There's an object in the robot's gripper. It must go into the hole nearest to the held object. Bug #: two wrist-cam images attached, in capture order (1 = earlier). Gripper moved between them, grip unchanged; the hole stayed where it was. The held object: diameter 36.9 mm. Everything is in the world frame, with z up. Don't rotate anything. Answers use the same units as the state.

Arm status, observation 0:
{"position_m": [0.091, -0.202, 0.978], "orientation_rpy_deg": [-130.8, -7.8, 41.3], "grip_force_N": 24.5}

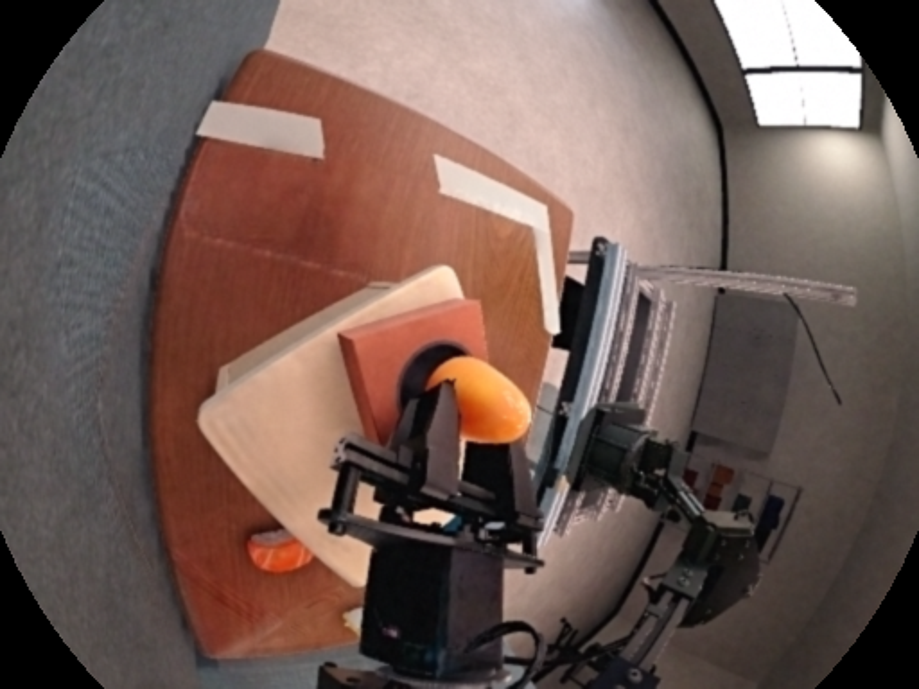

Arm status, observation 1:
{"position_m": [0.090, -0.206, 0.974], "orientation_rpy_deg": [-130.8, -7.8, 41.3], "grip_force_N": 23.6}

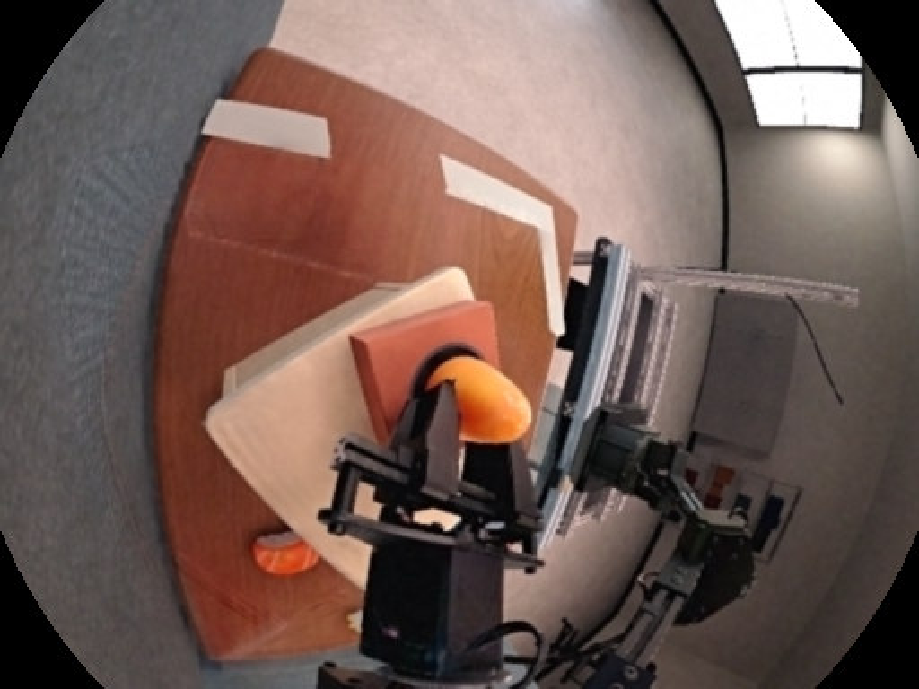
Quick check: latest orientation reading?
[-130.8, -7.8, 41.3]
